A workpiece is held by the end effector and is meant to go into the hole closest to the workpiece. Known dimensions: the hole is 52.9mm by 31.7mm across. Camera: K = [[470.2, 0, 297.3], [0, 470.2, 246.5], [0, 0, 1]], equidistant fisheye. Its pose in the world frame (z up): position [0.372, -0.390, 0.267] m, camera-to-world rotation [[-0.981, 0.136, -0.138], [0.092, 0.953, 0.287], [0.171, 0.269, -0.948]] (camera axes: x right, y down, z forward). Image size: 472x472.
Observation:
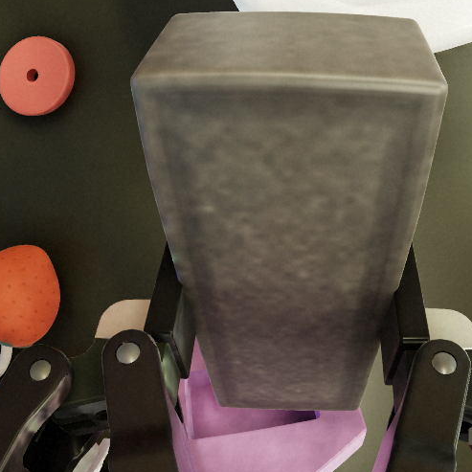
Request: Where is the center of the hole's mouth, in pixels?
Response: [249, 395]
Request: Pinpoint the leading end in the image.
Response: [289, 375]
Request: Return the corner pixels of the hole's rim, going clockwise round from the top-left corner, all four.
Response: [183, 372], [304, 353], [321, 418], [189, 440]
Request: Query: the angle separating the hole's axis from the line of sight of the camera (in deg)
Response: 27.6°
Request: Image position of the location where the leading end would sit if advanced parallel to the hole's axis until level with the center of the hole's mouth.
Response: [290, 401]
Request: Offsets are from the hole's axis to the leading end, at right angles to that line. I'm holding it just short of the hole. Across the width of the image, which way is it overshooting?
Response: To the right.
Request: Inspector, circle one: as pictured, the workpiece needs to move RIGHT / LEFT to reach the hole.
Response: Left
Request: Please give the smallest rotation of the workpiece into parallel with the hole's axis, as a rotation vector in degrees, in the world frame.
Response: [3, 0, 0]
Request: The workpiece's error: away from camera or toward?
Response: Toward the camera.
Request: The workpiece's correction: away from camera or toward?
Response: Away from the camera.
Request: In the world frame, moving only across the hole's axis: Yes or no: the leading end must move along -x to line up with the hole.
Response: No
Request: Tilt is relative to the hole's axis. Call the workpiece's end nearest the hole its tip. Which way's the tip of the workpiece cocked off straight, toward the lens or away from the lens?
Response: Away
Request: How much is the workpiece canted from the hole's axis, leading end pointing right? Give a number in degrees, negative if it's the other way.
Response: -0.4
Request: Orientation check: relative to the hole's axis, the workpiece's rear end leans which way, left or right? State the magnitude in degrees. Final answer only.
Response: Right, 0.4°
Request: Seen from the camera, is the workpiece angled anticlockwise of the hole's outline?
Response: No
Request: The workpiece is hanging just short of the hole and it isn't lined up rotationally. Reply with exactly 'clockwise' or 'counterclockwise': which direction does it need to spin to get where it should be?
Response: counterclockwise
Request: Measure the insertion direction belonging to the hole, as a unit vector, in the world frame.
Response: [0.00, 0.88, -0.48]
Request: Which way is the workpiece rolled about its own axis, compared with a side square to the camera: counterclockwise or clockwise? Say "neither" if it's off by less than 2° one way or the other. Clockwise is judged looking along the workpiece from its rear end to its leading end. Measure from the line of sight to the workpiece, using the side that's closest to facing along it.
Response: neither
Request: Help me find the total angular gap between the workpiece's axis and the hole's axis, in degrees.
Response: 3.5°
